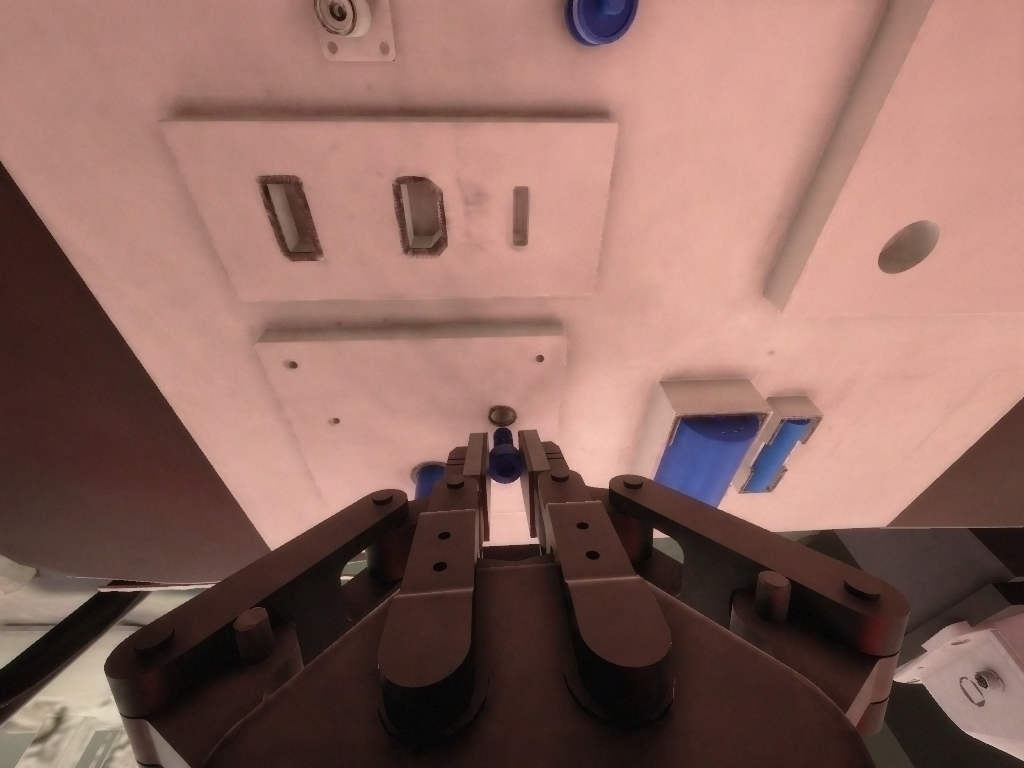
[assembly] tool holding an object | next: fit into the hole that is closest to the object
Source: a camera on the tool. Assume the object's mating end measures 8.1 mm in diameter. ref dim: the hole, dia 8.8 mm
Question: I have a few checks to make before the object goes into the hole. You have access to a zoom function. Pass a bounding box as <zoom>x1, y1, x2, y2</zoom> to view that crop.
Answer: <zoom>440, 380, 560, 500</zoom>
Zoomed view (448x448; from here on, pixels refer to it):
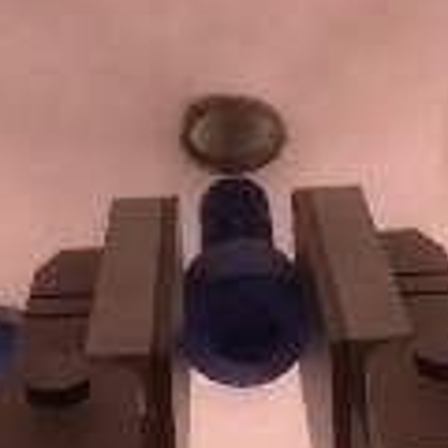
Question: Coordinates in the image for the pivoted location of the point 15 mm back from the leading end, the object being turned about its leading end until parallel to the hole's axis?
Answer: [240, 311]
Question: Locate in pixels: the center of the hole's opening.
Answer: [230, 135]
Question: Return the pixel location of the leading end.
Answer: [234, 208]
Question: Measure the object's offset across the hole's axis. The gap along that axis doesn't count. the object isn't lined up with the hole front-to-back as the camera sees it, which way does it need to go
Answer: forward, toward the camera
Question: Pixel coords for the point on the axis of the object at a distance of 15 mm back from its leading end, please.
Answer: [239, 269]
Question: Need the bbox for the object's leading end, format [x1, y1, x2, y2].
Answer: [198, 175, 270, 240]
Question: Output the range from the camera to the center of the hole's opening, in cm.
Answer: 17.4 cm
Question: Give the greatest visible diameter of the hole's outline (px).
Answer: 78
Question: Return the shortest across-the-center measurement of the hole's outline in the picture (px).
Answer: 57
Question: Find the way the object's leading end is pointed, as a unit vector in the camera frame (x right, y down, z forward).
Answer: [-0.05, -0.31, 0.95]
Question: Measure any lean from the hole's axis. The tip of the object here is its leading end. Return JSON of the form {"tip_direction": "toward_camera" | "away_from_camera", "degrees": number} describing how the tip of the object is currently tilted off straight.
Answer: {"tip_direction": "away_from_camera", "degrees": 21}
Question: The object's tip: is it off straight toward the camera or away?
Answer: Away, by 21°.
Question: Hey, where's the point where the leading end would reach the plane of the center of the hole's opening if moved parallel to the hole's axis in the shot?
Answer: [233, 190]
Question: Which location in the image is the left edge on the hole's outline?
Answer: [191, 137]
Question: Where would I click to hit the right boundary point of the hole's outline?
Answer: [270, 132]
